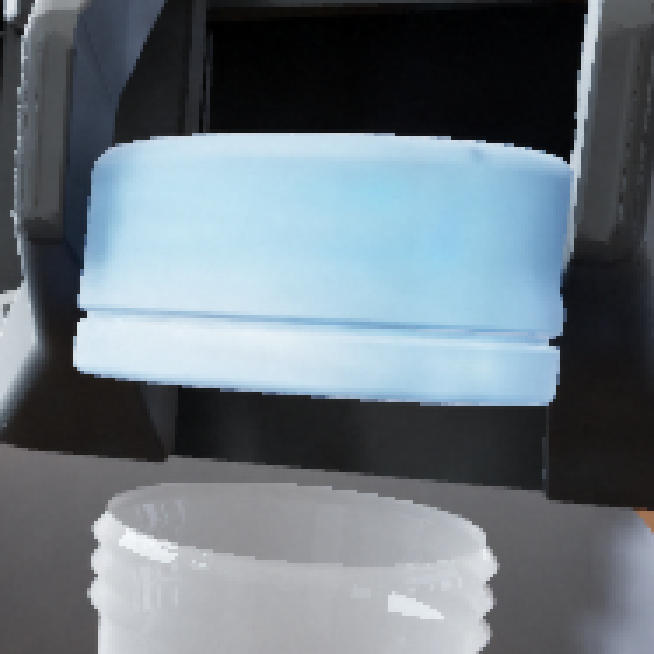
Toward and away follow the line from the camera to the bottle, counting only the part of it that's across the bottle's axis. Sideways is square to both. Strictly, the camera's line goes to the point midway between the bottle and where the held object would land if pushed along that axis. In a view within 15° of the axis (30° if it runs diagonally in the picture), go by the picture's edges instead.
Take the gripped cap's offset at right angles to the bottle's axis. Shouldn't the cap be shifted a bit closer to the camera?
No
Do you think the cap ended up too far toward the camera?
Yes
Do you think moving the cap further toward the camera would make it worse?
Yes
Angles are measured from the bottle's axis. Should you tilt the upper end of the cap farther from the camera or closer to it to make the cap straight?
closer
